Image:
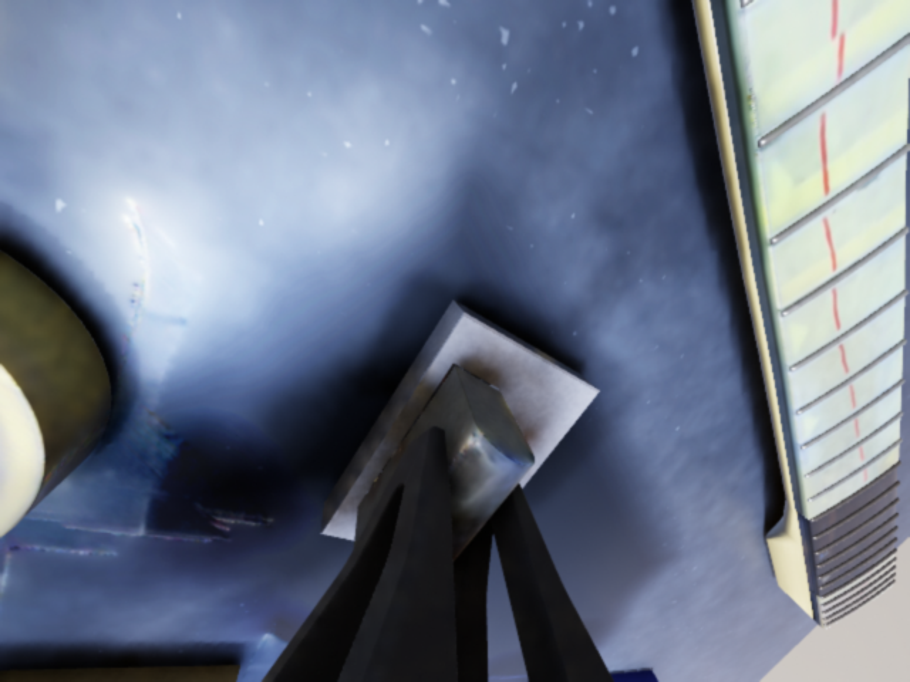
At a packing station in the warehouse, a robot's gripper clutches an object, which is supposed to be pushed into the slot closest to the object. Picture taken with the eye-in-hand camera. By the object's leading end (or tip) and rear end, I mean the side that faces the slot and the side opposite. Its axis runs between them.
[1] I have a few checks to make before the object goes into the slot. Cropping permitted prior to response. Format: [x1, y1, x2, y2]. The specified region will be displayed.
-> [260, 320, 580, 640]
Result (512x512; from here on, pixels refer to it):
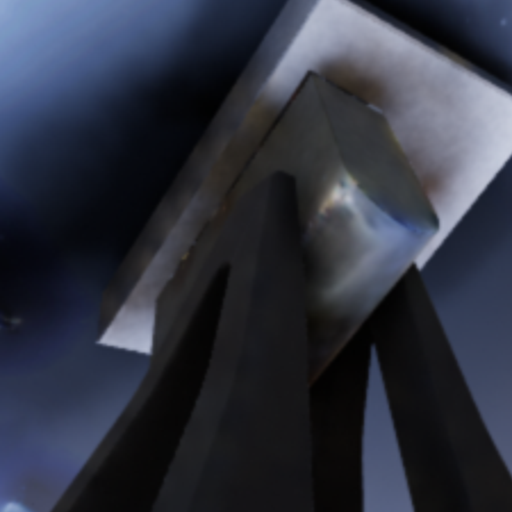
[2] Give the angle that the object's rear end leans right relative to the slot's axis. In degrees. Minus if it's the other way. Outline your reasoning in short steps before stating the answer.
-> Leading end at [268, 210]
10 mm back along its center line: [273, 246]
If it were straight, that would be at [277, 245]
The difference has a component of 3.8 px left
At about 5.23 px/mm, that's 3.8 / 5.23 = 0.7 mm
Its rear end leans asin(0.7 / 10) = 4° that way, so its leading end points right
=> -4
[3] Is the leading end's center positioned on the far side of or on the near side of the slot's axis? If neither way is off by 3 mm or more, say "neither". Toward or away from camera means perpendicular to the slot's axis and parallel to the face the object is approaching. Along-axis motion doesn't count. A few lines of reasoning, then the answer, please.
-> Leading end at [268, 210], slot at [268, 209]
Gap along the axis ≈ 3.2 mm
Pushed straight in, it lands at [266, 200]
Its miss has a component of 8.7 px to the near side
Scale that way ≈ 3.62 px/mm
Offset = 8.7 / 3.62 = 2.4 mm
=> neither
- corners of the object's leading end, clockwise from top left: [310, 73], [392, 114], [234, 322], [155, 299]
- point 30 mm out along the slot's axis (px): [298, 328]
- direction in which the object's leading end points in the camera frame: [-0.17, -0.41, 0.90]
